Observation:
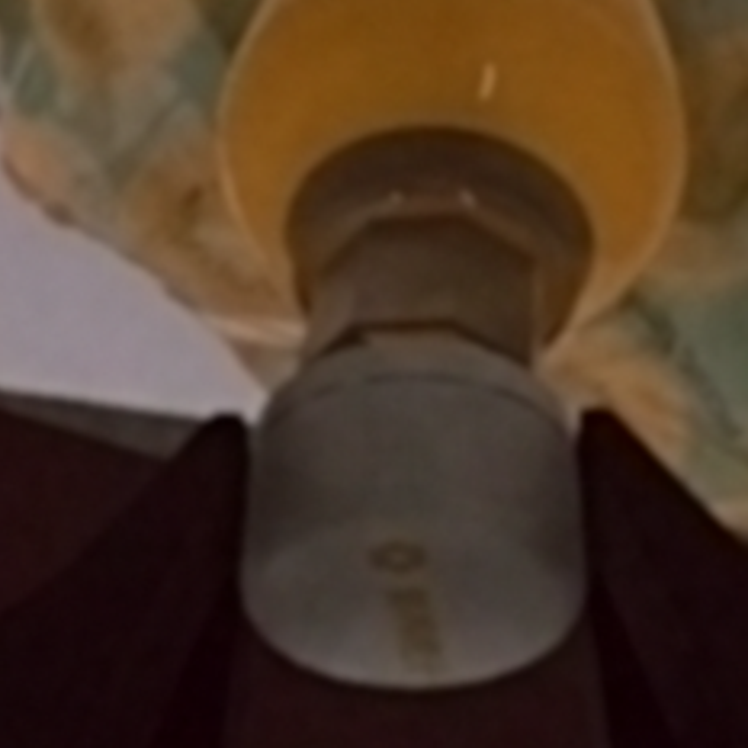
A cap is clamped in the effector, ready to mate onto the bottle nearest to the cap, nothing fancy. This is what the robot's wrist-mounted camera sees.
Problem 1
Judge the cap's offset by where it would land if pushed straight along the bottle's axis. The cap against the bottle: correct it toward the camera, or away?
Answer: away

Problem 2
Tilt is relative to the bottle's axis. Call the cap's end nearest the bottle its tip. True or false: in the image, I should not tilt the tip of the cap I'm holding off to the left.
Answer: True

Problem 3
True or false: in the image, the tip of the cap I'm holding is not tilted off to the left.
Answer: False
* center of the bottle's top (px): (419, 403)
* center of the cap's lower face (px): (414, 447)
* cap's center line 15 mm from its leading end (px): (413, 576)
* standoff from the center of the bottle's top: 7.3 mm
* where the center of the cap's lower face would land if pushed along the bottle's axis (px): (421, 392)
